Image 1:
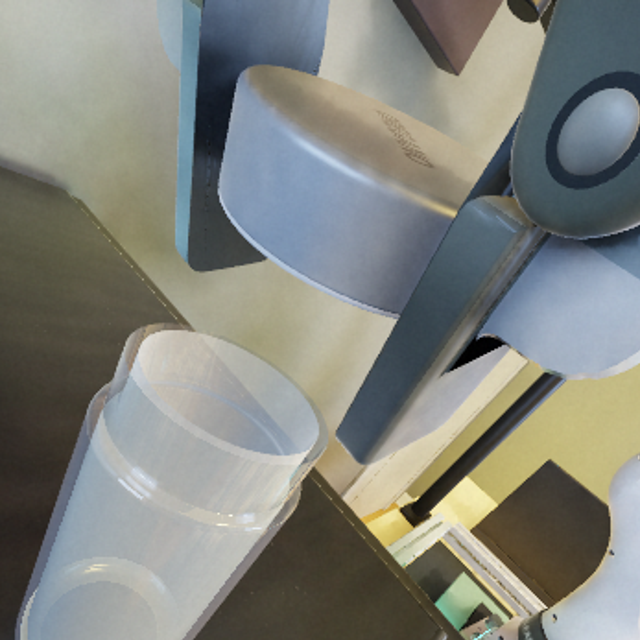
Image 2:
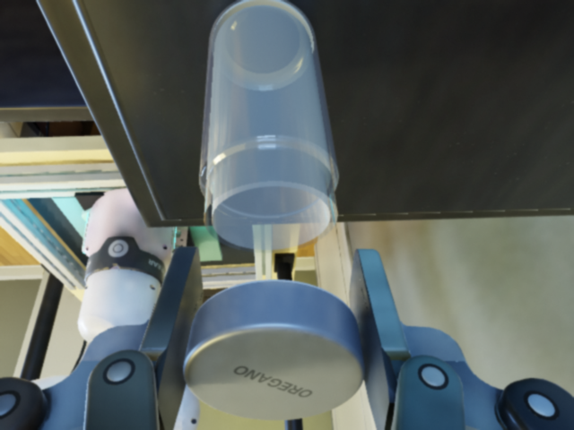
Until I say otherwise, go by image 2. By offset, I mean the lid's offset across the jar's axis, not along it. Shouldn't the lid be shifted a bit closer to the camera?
Yes
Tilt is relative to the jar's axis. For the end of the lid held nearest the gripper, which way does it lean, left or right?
left
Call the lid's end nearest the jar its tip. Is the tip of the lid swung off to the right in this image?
Yes.
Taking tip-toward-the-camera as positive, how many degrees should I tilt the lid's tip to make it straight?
18 degrees
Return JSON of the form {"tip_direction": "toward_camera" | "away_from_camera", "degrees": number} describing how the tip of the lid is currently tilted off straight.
{"tip_direction": "away_from_camera", "degrees": 18}
